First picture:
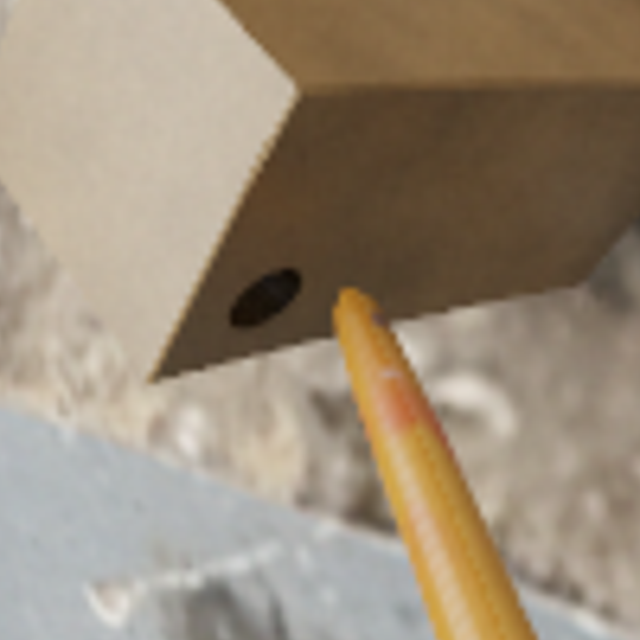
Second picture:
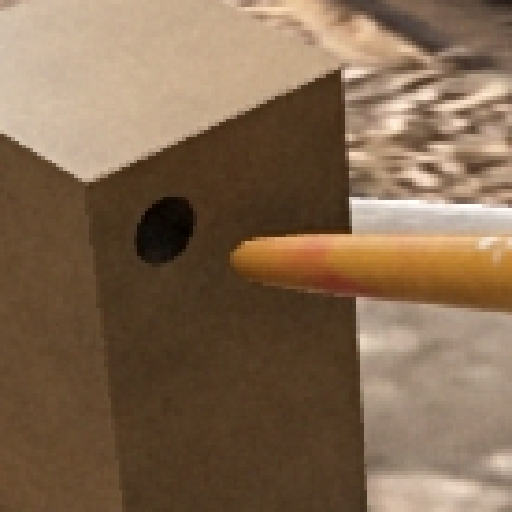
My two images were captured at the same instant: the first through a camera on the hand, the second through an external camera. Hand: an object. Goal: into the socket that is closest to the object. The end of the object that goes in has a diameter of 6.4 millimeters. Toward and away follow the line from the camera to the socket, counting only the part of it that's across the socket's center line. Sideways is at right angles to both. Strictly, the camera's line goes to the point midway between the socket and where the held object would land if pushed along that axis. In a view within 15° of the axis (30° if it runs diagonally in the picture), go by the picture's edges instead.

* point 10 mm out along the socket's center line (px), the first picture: (320, 369)
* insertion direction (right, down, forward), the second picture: [-0.66, -0.39, 0.64]
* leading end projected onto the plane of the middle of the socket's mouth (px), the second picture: (206, 241)
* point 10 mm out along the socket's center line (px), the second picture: (220, 263)
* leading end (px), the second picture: (237, 259)
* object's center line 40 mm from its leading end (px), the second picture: (468, 271)
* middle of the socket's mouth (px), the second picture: (165, 230)
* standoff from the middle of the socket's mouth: 5.7 mm
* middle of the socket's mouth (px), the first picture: (265, 299)
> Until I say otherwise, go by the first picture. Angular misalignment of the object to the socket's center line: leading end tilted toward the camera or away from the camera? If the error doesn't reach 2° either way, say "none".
away
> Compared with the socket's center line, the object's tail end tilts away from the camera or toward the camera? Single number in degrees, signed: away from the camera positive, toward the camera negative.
-17
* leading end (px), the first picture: (349, 294)
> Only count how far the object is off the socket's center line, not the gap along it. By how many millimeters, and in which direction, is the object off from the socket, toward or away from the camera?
0.9 mm toward the camera
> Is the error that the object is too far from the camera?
No
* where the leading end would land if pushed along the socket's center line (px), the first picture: (316, 255)
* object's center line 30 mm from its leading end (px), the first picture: (444, 533)
